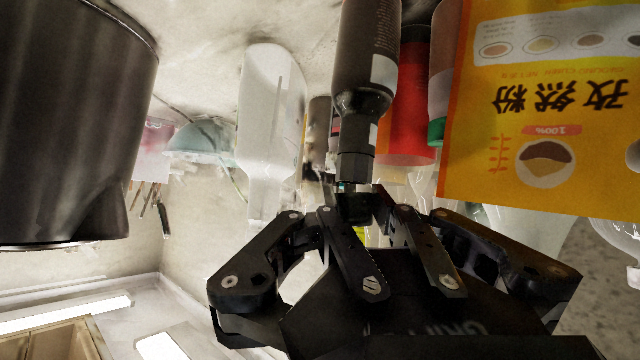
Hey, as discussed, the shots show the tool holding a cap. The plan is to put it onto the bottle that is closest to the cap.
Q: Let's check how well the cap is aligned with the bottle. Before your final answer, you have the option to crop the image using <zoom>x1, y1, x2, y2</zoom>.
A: <zoom>320, 150, 420, 250</zoom>
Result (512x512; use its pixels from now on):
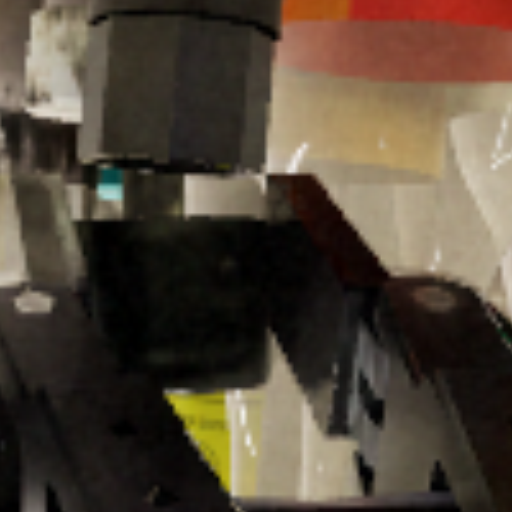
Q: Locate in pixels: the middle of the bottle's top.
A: (168, 167)
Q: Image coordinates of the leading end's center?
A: (153, 222)
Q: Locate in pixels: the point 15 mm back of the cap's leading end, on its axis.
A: (157, 322)
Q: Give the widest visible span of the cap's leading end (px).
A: 222
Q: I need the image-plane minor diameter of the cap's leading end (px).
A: 12
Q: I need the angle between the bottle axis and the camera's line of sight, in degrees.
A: 85
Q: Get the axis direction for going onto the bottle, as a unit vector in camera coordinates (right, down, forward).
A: [0.10, -0.99, 0.08]
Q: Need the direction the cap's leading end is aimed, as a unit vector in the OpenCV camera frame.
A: [-0.02, -0.99, 0.11]
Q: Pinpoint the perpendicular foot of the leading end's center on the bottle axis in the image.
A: (163, 223)
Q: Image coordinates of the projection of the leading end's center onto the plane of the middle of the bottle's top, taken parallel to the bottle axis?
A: (158, 165)
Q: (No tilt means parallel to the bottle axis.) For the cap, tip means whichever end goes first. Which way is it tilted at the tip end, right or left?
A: left
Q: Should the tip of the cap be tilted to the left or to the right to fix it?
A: The tip should be tilted to the right.
